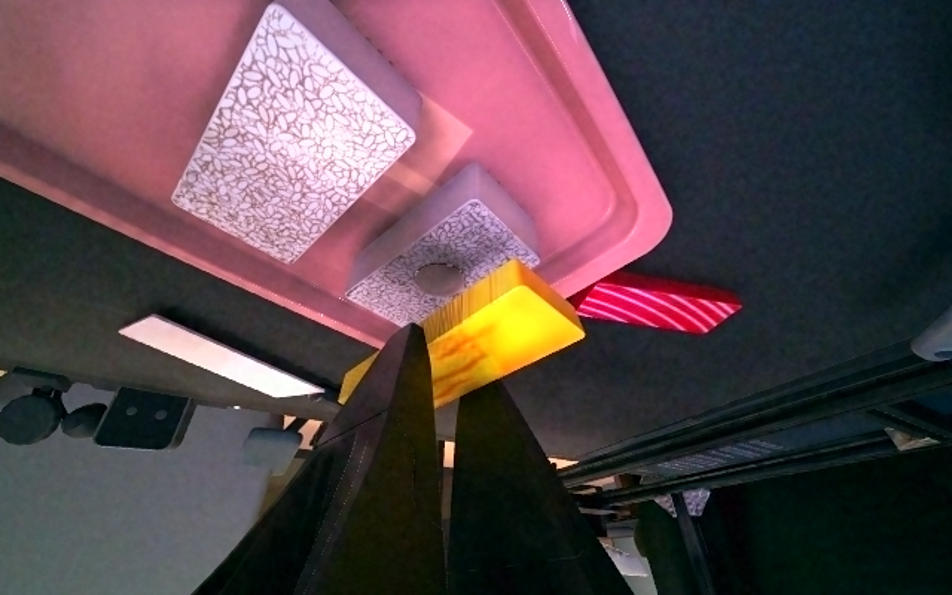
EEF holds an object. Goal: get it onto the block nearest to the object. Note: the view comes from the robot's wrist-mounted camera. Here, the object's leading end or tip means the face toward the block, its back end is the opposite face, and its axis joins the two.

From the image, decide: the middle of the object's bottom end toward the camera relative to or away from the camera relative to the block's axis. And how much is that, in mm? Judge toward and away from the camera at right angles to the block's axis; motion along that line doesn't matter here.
toward, 5.7 mm
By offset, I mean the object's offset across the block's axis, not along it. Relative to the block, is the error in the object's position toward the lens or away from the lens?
Toward the lens
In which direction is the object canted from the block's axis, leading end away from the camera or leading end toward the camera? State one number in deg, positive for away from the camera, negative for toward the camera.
+4.6
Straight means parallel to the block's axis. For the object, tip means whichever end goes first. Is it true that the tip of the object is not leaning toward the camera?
Yes
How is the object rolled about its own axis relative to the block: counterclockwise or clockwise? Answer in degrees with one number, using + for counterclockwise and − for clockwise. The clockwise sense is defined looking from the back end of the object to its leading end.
+3.0
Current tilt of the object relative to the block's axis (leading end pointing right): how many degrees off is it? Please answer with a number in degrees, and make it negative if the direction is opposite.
+0.7
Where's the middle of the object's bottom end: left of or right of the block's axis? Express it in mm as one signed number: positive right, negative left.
+4.5
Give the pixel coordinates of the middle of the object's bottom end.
[446, 344]
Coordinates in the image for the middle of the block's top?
[437, 281]
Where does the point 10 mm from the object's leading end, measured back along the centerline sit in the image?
[444, 372]
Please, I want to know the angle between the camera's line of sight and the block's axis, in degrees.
49.4°
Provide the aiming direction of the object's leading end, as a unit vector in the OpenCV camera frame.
[0.00, -0.73, 0.68]
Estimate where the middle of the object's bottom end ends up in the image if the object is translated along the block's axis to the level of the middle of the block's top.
[450, 272]
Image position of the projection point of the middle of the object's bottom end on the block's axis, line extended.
[431, 352]
